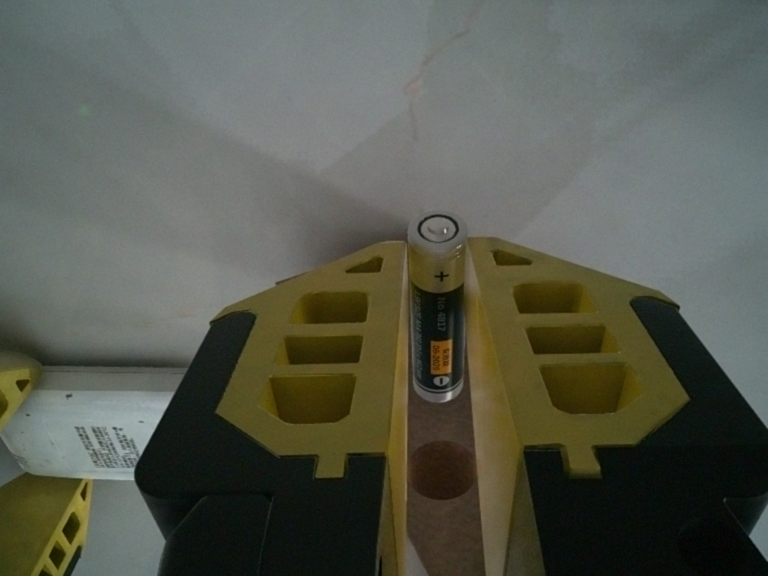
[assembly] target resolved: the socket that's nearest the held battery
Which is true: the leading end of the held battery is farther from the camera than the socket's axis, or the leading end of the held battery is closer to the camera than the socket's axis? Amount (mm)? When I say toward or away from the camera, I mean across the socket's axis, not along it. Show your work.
Leading end at (438, 384), socket at (441, 469)
Gap along the axis ≈ 25.1 mm
Pushed straight in, it lands at (441, 457)
Its miss has a component of 11.7 px farther from the camera
Scale that way ≈ 3.7 px/mm
Offset = 11.7 / 3.7 = 3.2 mm
So: farther, 3.2 mm
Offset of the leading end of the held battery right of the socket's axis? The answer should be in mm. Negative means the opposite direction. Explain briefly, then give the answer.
Leading end at (438, 384), socket at (441, 469)
Gap along the axis ≈ 25.1 mm
Pushed straight in, it lands at (441, 457)
Its miss has a component of 0.6 px right
Scale that way ≈ 4.46 px/mm
Offset = 0.6 / 4.46 = 0.1 mm
So: 0.1
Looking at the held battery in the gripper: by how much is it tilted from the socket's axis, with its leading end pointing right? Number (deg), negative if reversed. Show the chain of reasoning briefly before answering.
Leading end at (438, 384)
30 mm back along its center line: (438, 284)
If it were straight, that would be at (432, 274)
The difference has a component of 4.8 px right
At about 5.56 px/mm, that's 4.8 / 5.56 = 0.9 mm
Its tail end leans asin(0.9 / 30) = 2° that way, so its leading end points left
So: -2
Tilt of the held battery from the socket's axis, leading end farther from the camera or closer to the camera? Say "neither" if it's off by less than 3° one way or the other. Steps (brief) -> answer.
Leading end at (438, 384)
30 mm back along its center line: (438, 284)
If it were straight, that would be at (432, 274)
The difference has a component of 9.1 px closer to the camera
At about 3.69 px/mm, that's 9.1 / 3.69 = 2.5 mm
Its tail end leans asin(2.5 / 30) = 5° that way, so its leading end points farther from the camera
So: farther
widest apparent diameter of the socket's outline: 72 px
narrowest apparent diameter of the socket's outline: 59 px
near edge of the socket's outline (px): (443, 500)
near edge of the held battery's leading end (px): (439, 404)
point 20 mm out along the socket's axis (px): (438, 412)
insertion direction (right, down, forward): [0.08, 0.74, 0.67]
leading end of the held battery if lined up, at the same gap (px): (438, 396)
